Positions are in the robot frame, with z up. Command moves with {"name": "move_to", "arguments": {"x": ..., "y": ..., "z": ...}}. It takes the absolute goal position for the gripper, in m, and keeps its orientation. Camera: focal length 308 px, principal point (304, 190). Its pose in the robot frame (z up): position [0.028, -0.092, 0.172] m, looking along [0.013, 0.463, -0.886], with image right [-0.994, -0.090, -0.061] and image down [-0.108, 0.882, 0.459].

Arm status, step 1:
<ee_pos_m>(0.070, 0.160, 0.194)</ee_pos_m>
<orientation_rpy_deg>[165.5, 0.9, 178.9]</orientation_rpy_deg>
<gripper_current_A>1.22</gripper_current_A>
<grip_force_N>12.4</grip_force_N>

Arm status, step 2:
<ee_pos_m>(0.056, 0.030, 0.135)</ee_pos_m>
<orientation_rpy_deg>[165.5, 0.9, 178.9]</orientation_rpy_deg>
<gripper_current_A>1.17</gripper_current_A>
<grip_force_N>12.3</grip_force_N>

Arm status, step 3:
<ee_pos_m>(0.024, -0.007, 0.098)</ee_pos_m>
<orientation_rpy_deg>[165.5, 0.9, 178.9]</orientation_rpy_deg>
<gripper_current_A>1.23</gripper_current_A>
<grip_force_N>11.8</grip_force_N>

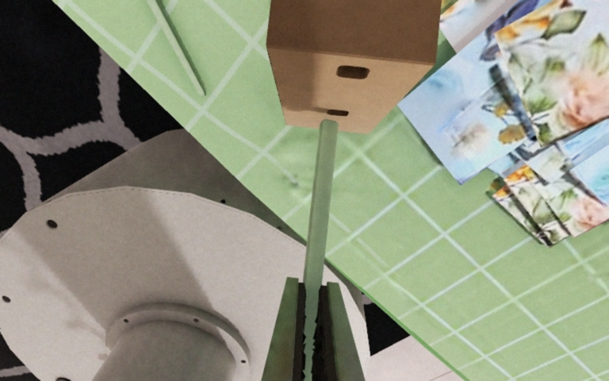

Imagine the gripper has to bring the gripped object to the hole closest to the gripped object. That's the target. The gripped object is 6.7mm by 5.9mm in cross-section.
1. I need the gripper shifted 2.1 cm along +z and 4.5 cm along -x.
{"name": "move_to", "arguments": {"x": -0.021, "y": -0.007, "z": 0.119}}
